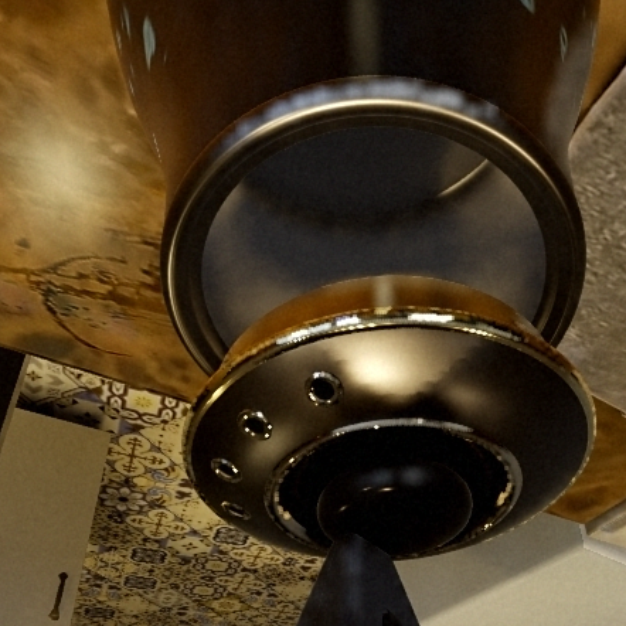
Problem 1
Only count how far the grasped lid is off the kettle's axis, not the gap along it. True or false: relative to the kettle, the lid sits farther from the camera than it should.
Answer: True
